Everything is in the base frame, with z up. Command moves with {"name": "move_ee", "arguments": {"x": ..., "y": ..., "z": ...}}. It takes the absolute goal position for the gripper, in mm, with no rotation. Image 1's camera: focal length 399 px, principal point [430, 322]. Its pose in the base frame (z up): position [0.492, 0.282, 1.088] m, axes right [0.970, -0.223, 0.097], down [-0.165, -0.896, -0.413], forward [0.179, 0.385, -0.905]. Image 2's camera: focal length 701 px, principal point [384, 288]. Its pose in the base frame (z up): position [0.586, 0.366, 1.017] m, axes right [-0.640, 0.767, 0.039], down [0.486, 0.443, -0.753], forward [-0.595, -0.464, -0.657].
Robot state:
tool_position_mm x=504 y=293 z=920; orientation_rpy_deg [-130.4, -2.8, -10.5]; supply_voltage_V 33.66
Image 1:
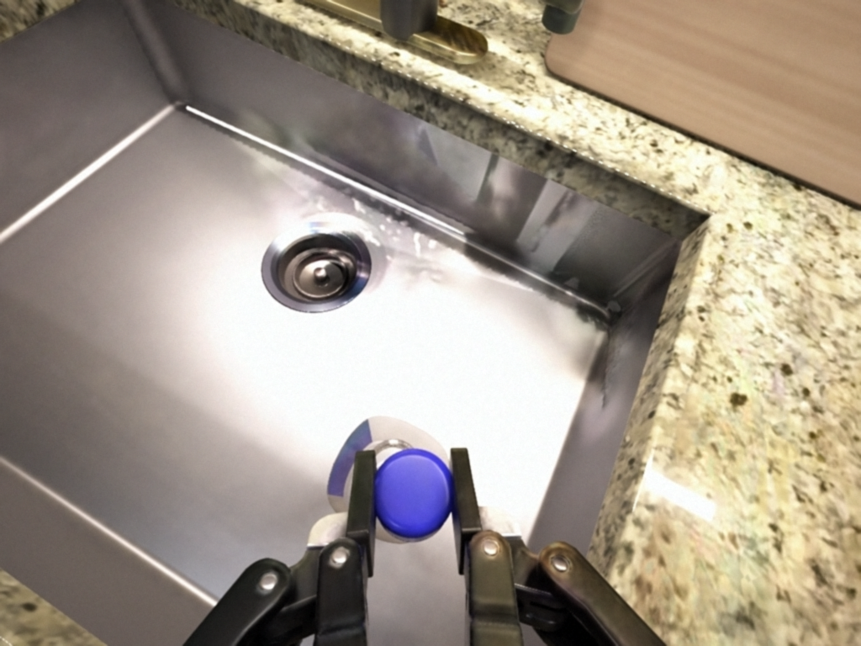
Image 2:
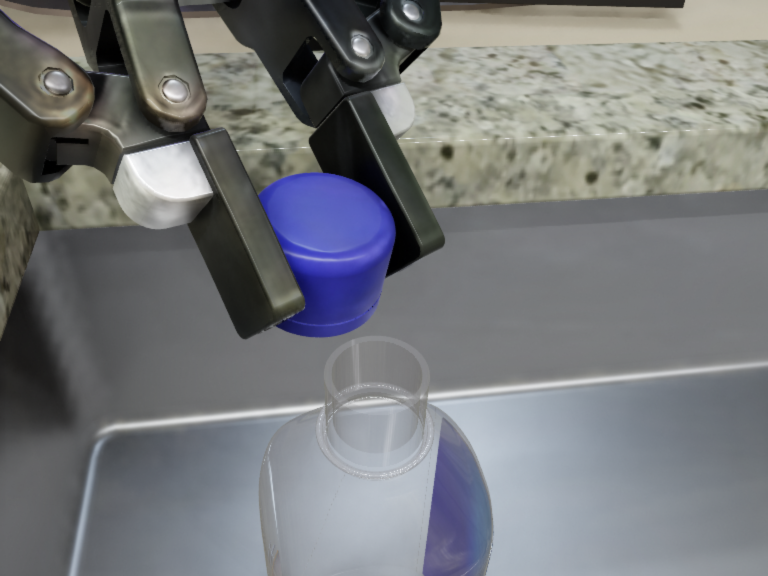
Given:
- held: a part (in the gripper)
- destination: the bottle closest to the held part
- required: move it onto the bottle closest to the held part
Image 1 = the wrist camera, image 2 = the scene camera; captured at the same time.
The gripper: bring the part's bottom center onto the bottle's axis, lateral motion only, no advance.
{"name": "move_ee", "arguments": {"x": 499, "y": 308, "z": 920}}
